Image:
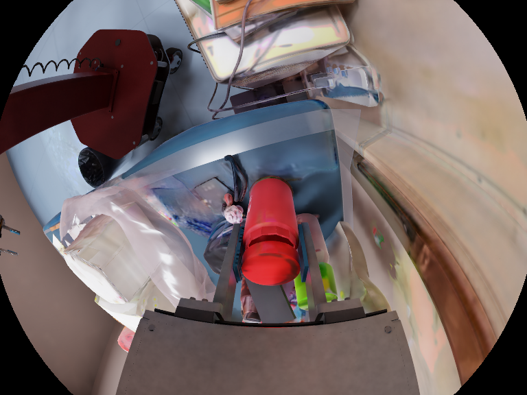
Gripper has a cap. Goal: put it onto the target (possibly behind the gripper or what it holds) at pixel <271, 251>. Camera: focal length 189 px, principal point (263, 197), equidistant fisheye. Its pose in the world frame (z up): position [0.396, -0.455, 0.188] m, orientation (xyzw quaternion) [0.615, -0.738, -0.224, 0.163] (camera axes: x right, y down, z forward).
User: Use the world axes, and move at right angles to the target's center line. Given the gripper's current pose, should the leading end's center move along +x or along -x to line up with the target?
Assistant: +x
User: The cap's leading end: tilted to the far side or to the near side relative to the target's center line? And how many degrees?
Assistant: near side, 1°
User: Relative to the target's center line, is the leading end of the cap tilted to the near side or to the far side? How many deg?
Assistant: near side, 1°
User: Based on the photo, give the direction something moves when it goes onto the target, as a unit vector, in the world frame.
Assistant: [0.00, 0.00, -1.00]
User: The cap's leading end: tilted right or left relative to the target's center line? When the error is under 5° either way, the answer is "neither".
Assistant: neither
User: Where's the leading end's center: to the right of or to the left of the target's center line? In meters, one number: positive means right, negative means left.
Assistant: 0.0001
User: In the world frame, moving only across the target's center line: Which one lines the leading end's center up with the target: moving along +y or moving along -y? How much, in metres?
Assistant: -y, 0.0015 m
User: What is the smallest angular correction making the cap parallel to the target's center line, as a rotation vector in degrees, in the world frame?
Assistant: [0, 1, 0]
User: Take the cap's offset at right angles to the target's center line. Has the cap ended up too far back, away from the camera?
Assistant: Yes
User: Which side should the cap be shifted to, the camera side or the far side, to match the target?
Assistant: The camera side, 9.4 mm.
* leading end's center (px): (271, 259)
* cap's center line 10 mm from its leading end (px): (270, 269)
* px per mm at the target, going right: 1.3
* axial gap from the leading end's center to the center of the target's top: 0.0008 m
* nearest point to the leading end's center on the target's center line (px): (271, 252)
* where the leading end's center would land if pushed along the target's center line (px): (271, 259)
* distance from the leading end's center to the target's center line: 0.0094 m
